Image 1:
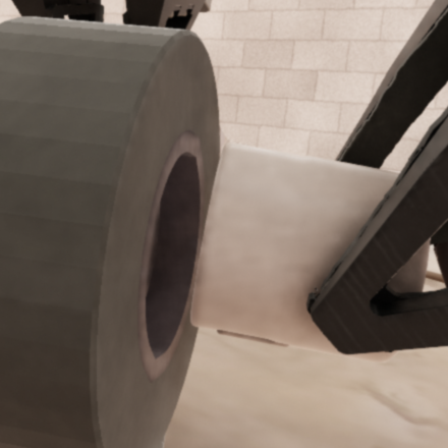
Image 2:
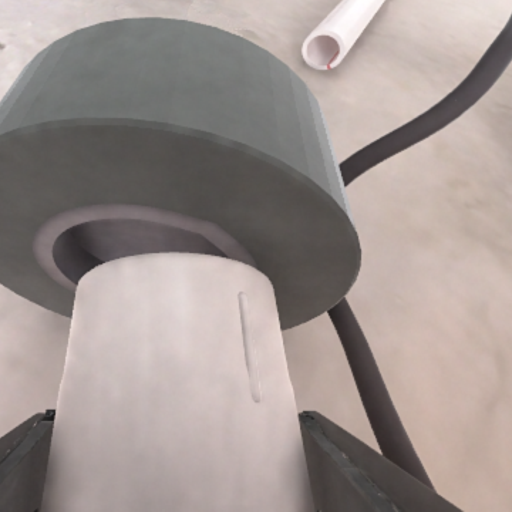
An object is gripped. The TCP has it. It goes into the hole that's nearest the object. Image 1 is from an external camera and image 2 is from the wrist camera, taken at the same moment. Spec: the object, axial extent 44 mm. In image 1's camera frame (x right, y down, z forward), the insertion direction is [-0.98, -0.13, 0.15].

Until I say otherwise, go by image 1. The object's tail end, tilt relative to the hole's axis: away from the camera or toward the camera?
Away

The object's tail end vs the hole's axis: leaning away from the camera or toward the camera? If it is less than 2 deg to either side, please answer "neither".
Away

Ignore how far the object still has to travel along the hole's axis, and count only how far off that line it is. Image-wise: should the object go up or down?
Down

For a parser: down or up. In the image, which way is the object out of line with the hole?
up

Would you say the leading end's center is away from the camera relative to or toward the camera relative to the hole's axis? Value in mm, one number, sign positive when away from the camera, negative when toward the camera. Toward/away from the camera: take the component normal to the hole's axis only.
6

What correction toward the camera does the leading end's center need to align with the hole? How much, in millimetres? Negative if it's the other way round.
6

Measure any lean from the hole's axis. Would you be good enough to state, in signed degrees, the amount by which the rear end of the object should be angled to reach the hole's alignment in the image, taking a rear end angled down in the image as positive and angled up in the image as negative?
-2.9°

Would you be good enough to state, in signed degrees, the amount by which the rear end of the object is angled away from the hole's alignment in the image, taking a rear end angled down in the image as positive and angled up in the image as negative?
+2.9°
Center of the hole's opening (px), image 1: [176, 253]
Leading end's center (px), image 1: [207, 232]
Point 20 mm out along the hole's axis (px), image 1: [269, 266]
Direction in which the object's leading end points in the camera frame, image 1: [-0.98, -0.19, 0.01]
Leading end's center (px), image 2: [173, 290]
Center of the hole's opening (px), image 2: [143, 272]
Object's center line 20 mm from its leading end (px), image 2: [174, 398]
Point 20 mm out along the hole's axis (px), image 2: [126, 365]
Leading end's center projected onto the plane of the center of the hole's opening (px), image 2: [176, 270]
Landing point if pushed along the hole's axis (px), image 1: [186, 230]

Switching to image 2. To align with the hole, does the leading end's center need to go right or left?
Left

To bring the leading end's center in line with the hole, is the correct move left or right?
Left

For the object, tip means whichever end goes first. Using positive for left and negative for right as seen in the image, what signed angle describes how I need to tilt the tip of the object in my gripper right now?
-7.0°
